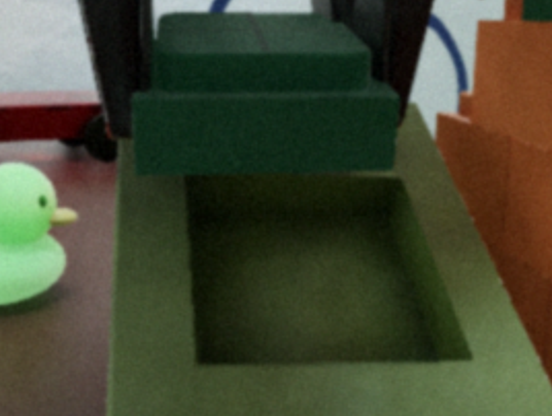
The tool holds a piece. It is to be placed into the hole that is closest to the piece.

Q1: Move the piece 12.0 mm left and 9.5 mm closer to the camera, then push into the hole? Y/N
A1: No. That move goes the wrong way. Swing the piece's rear end 10° right and 16° closer to the camera, pivoting on its leading end. Twist it 2° counterclockwise, as seen from its rear end. Shift the piece 12.0 mm right and 9.5 mm closer to the camera. Then slide it straight in.

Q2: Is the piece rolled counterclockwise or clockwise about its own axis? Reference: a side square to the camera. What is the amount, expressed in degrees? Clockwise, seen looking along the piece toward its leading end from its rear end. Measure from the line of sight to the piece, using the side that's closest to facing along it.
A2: 6° counterclockwise

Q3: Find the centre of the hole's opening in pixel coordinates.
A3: [315, 256]

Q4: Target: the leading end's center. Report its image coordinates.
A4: [254, 130]

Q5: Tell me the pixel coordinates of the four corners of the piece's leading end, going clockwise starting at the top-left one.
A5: [144, 98], [342, 96], [394, 170], [134, 176]

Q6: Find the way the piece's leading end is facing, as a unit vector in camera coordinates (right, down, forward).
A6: [-0.03, 0.94, 0.34]

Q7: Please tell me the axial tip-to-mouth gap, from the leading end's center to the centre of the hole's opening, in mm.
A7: 11.7

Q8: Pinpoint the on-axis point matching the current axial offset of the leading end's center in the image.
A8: [332, 193]

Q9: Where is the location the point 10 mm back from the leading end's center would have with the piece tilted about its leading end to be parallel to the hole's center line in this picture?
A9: [265, 69]

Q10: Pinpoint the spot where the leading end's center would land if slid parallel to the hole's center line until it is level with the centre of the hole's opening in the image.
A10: [243, 192]
